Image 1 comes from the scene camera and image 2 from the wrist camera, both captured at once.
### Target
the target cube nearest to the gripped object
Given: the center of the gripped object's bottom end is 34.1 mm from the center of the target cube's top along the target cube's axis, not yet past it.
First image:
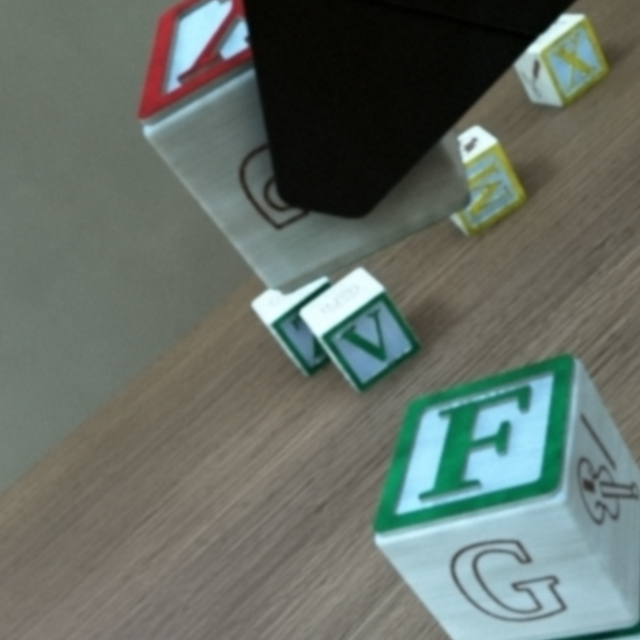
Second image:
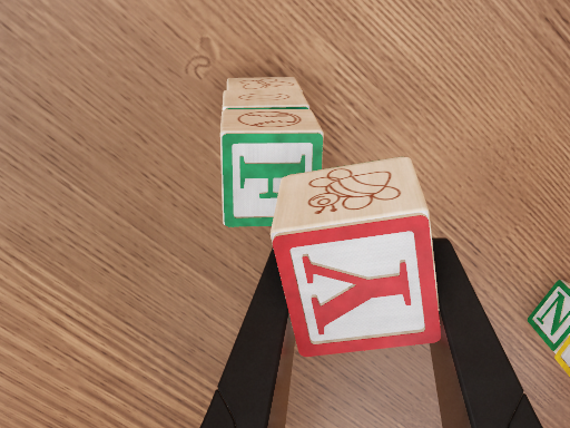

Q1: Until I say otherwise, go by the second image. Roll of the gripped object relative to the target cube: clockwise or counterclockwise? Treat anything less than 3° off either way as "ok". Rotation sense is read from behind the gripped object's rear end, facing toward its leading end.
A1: counterclockwise
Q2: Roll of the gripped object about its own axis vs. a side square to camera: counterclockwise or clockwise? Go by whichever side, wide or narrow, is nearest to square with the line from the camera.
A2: counterclockwise
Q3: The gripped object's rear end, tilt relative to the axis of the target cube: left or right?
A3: left
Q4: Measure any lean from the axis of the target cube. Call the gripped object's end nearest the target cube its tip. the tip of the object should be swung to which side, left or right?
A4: left
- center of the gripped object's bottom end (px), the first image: [368, 192]
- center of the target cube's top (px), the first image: [474, 440]
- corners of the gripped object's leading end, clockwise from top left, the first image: [281, 182], [449, 93], [474, 204], [278, 300]
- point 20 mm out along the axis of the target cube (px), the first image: [407, 337]
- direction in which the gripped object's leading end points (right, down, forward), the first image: [0.46, 0.58, 0.67]
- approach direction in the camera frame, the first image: [0.48, 0.69, 0.54]
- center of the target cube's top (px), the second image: [272, 181]
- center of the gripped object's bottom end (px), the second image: [353, 221]
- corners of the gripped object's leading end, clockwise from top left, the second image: [282, 175], [408, 154], [421, 264], [305, 280]
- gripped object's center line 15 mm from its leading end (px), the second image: [356, 252]
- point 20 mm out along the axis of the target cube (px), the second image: [277, 208]
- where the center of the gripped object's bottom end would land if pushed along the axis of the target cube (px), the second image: [330, 173]
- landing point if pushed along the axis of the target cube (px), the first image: [477, 370]
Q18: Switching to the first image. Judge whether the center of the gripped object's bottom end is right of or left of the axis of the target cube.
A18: right
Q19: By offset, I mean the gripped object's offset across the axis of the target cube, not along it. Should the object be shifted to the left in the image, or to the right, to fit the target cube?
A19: It should be shifted to the left.
